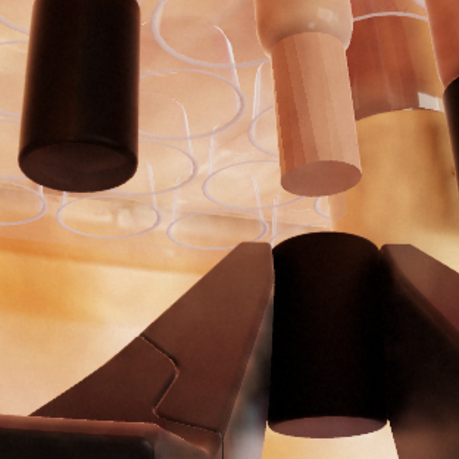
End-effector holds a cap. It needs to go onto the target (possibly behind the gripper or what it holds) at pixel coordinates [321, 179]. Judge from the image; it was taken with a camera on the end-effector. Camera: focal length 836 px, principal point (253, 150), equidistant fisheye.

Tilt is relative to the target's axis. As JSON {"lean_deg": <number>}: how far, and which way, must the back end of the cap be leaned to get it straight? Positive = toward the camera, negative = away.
{"lean_deg": -3}

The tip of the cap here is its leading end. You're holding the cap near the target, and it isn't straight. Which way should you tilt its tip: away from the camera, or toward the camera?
toward

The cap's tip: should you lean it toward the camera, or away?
toward

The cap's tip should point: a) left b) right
a

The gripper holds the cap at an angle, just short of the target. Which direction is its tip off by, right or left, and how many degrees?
Right, 4 degrees

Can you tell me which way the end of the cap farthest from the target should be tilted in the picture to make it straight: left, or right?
Right

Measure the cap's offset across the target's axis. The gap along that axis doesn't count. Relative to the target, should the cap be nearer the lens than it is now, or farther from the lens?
Nearer
